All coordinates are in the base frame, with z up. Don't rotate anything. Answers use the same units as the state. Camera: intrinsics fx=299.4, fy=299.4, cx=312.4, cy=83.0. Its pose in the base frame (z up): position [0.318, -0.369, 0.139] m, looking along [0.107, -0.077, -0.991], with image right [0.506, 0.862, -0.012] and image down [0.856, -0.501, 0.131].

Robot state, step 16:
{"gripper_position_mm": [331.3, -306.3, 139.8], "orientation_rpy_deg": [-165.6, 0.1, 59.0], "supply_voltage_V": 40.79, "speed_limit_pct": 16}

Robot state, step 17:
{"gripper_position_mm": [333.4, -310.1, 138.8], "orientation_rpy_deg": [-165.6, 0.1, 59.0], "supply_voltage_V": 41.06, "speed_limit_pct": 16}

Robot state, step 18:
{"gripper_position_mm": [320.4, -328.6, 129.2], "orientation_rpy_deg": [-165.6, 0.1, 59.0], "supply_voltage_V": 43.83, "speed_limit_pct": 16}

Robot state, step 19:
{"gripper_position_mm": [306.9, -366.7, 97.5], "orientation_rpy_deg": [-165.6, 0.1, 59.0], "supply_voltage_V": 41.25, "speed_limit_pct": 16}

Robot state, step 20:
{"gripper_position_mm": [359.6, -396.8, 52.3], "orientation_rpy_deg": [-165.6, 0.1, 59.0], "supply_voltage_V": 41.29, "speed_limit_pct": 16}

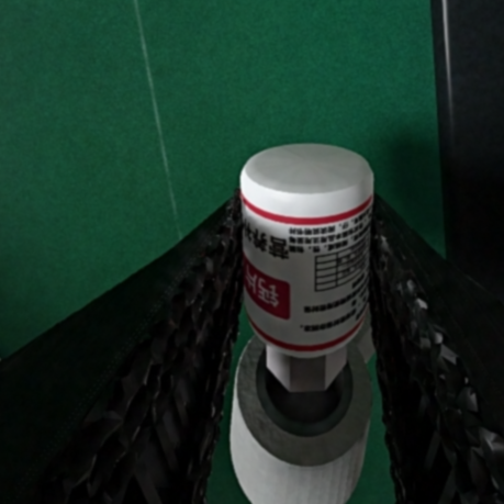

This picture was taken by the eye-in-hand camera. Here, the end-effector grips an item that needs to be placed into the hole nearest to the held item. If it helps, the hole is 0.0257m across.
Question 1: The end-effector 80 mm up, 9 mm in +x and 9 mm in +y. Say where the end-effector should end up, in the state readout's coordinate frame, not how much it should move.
[368.6, -387.8, 132.3]
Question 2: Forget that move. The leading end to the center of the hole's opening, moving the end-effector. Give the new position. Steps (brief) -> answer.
Now at [359.6, -396.8, 52.3]
Move by [12.2, -8.1, -4.5]
x: 359.6 + 12.2 = 371.8
y: -396.8 - 8.1 = -404.9
z: 52.3 - 4.5 = 47.8
So: [371.8, -404.9, 47.8]
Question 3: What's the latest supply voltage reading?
41.29 V
